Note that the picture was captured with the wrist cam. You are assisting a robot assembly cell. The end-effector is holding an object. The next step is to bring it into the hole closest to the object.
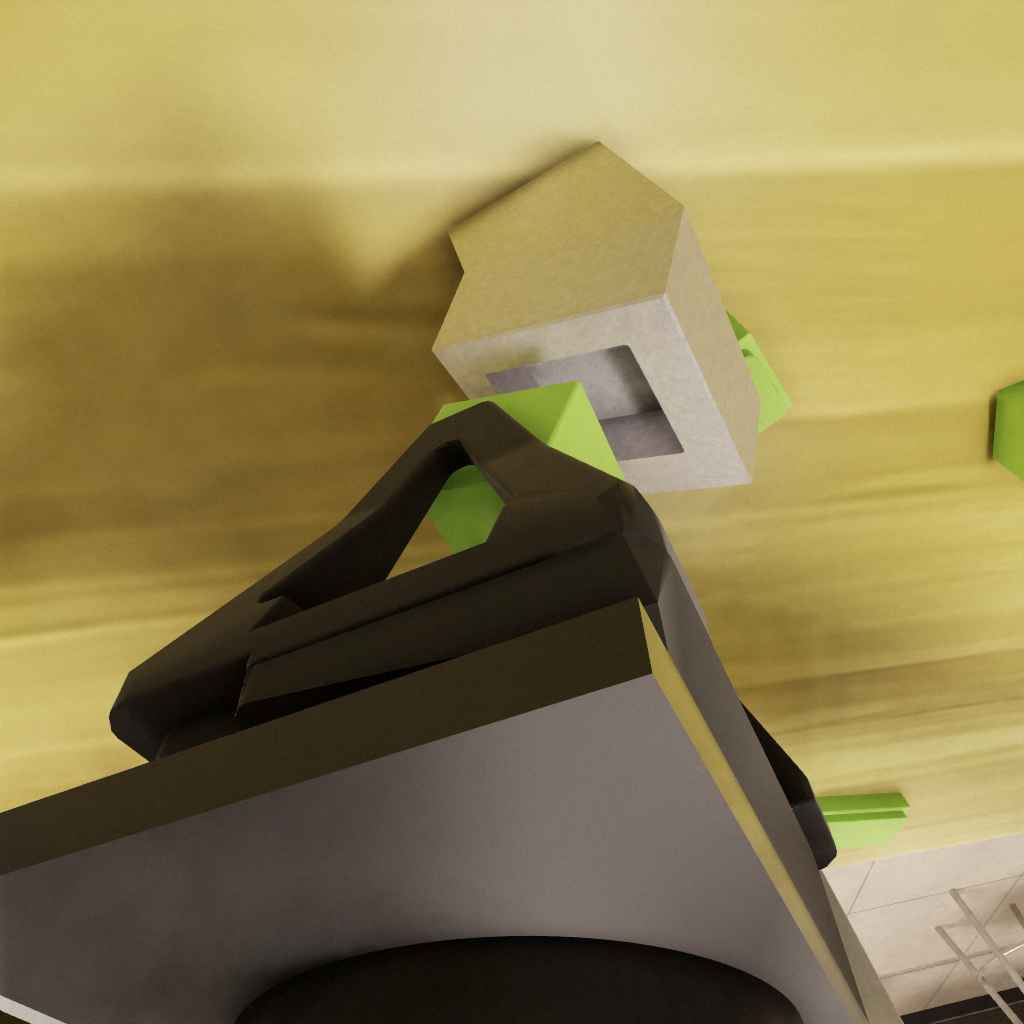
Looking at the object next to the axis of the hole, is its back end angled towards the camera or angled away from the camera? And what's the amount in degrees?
towards, 8°
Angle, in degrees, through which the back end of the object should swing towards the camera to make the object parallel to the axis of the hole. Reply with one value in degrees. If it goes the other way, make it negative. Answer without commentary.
-8
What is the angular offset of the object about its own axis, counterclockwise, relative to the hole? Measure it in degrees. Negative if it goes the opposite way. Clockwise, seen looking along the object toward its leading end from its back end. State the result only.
0
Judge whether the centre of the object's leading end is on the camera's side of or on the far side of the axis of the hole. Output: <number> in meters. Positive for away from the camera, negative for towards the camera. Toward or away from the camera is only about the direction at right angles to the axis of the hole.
-0.003
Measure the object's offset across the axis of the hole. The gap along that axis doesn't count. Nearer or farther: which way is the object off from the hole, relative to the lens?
Nearer
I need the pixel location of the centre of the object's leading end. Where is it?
x=539, y=453
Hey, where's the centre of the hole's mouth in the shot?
x=586, y=414
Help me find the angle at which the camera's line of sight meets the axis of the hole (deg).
50°
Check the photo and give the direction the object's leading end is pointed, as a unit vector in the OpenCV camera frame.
[0.34, -0.70, 0.63]
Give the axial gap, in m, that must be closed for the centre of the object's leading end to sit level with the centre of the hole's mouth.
0.016 m
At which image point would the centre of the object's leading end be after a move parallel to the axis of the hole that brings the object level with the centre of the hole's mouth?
x=556, y=397
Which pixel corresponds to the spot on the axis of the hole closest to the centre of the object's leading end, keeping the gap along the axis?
x=571, y=470
